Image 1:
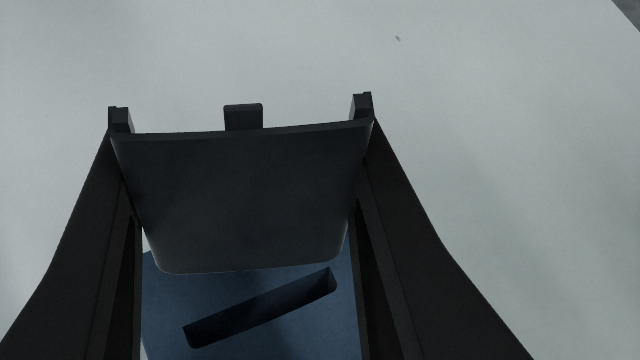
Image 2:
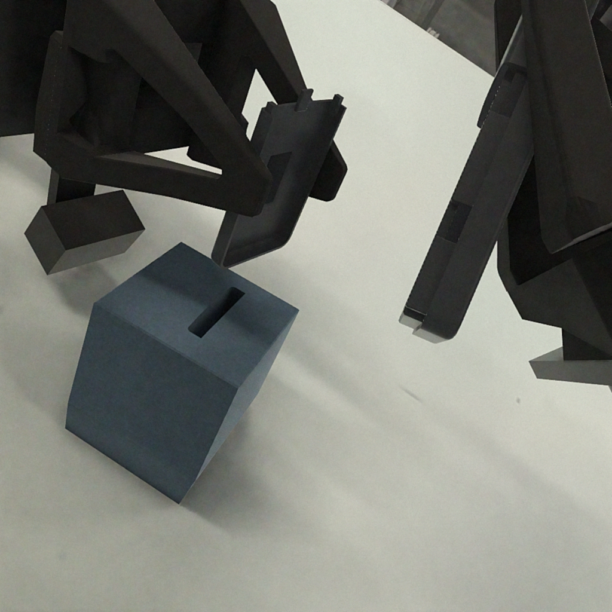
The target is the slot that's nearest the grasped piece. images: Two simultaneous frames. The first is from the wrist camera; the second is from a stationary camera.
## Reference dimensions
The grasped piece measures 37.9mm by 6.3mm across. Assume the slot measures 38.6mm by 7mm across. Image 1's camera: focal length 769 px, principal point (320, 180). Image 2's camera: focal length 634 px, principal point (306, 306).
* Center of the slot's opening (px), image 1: (262, 308)
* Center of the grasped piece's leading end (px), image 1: (250, 258)
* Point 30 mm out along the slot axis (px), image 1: (254, 269)
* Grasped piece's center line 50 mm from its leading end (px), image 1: (244, 142)
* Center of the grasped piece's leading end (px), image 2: (248, 253)
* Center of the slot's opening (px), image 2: (217, 309)
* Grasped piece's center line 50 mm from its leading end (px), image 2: (296, 129)
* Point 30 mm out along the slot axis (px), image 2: (242, 247)
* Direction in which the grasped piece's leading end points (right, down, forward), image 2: [-0.36, 0.73, 0.59]
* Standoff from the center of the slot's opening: 29.2 mm
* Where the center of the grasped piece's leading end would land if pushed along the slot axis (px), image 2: (223, 313)
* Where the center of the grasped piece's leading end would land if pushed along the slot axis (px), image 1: (258, 297)
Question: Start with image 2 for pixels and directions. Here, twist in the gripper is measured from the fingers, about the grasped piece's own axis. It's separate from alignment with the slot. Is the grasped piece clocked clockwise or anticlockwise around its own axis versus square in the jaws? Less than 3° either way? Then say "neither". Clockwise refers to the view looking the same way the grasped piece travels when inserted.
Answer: neither
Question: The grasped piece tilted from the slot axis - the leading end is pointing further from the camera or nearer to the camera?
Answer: Further
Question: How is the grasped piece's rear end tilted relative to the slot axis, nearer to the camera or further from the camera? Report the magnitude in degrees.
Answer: Nearer, 3°
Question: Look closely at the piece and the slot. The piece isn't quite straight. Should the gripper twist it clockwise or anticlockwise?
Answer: anticlockwise
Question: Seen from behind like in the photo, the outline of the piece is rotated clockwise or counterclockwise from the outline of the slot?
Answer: clockwise
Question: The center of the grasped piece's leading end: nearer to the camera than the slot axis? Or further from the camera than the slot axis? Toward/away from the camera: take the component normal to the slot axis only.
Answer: Nearer
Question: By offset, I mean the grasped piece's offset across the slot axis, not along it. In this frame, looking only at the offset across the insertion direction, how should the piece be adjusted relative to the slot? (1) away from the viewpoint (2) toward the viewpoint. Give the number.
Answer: 1
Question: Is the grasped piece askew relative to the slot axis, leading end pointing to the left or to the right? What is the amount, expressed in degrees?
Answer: Right, 1°
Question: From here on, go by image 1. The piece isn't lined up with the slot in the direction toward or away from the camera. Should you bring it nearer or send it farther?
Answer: Nearer
